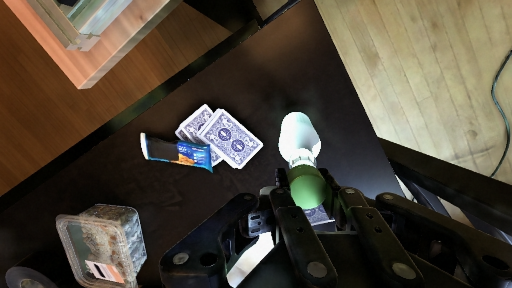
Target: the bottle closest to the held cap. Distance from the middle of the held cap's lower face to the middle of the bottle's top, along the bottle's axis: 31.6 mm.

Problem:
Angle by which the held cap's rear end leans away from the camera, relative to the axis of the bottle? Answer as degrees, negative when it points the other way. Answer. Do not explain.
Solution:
-1
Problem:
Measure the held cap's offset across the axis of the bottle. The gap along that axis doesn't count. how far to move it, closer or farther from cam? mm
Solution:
farther, 7.5 mm
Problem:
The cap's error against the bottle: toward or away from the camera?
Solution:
Toward
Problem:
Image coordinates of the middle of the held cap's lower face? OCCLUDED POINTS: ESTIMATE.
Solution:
[303, 181]
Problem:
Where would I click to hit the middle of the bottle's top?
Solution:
[303, 170]
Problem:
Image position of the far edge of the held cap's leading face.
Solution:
[305, 197]
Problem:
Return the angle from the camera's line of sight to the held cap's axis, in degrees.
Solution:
29°
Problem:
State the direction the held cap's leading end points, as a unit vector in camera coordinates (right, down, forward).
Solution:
[0.03, -0.29, 0.96]
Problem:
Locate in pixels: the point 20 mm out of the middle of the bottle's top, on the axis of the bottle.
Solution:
[305, 182]
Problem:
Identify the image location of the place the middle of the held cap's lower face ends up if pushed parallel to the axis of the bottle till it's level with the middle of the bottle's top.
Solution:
[300, 163]
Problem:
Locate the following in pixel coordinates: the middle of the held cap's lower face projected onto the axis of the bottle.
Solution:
[306, 189]
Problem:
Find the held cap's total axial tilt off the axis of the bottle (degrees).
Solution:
7°
